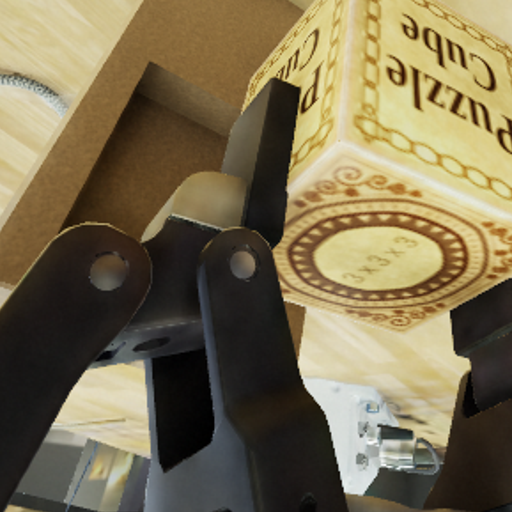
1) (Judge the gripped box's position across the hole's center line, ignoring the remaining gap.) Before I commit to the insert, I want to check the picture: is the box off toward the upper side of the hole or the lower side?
It's off toward the lower side in the picture.
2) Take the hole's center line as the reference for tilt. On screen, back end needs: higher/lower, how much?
Lower, 6°
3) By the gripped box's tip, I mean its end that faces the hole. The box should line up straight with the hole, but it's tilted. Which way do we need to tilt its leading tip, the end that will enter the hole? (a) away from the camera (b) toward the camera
b
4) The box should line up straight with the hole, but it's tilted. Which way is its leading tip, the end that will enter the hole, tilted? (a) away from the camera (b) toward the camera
a
